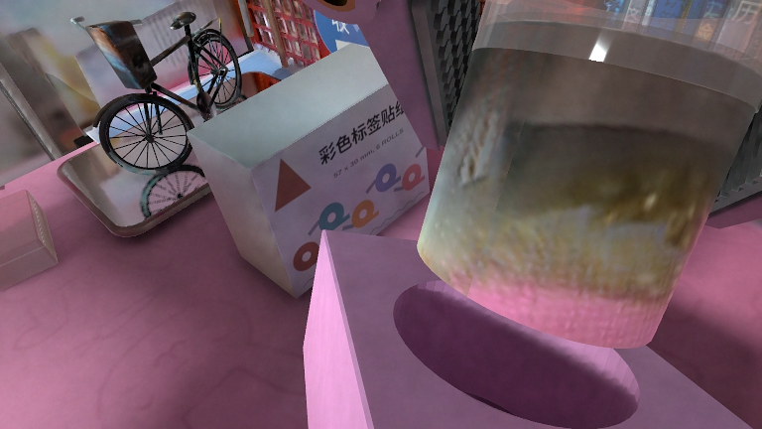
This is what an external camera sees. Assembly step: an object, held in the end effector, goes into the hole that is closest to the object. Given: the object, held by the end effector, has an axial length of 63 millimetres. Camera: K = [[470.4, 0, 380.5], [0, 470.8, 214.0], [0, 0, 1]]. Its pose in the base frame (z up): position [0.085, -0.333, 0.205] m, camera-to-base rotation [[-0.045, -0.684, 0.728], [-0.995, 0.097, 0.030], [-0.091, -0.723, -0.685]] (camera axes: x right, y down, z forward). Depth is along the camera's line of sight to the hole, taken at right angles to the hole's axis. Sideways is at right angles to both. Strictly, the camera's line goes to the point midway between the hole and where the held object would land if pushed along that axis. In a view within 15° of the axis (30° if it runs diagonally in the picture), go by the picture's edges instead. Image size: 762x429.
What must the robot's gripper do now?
Swing the object's back end 3 deg to the left, pivoting on its leading end. Shift the object 2.7 mm toward the viewer. Then slide it straight in.

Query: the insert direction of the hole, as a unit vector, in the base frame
[-0.45, 0.29, -0.85]

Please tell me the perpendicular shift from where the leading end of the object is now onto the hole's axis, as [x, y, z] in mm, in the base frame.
[-2.1, 1.1, 1.4]
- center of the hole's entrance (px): [508, 336]
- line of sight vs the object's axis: 73 deg

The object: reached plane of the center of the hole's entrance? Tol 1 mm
no
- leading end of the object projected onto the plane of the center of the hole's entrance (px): [510, 331]
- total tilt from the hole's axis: 3 deg
